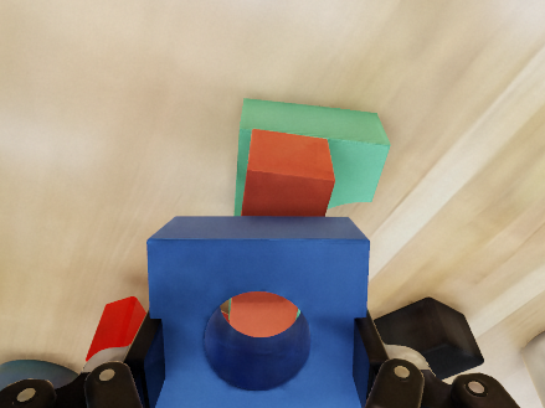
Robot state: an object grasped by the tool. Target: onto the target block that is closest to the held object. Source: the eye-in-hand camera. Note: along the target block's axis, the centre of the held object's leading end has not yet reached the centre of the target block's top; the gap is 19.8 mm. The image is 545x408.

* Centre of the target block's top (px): (267, 294)
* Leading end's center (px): (262, 298)
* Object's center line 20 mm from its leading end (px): (261, 319)
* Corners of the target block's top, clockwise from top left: (243, 170), (336, 181), (283, 372), (223, 368)
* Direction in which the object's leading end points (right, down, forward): [-0.03, -0.17, 0.98]
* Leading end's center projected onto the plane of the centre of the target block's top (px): (263, 265)

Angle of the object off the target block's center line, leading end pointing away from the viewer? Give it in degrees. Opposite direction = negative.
27

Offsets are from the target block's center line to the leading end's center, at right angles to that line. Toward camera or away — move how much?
21.6 mm away from the camera.

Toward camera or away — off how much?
21.6 mm toward the camera.

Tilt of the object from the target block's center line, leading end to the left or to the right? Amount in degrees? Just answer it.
0 degrees

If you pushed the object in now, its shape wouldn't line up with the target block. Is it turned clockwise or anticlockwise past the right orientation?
It's turned anticlockwise past it.

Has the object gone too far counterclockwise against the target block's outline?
Yes
